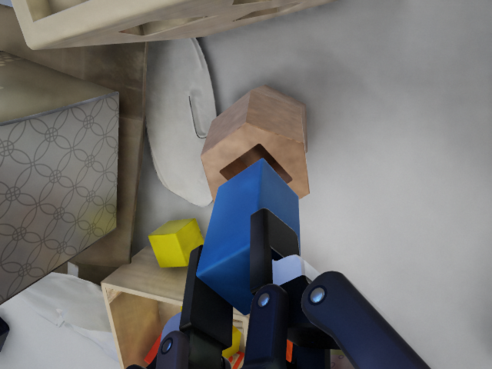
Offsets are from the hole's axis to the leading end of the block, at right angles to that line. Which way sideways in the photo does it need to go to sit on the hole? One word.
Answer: left
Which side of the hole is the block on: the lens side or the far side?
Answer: the lens side
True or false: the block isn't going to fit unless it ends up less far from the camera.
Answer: False
